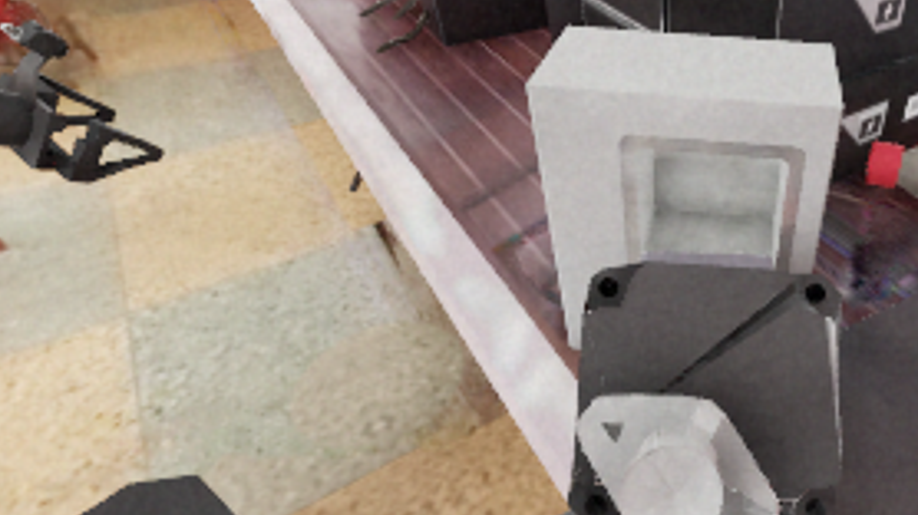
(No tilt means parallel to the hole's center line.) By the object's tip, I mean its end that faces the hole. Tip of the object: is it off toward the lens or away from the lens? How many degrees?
Toward the lens, 5°

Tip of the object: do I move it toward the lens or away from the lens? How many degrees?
Away from the lens, 5°

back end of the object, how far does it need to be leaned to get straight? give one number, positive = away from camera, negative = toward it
-5°

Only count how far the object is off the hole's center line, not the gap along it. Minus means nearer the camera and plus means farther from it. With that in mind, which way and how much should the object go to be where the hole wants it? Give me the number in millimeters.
-33.0 mm

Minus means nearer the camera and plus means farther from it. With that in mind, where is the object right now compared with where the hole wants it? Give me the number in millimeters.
+33.0 mm

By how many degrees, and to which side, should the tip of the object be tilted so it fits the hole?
4° to the right
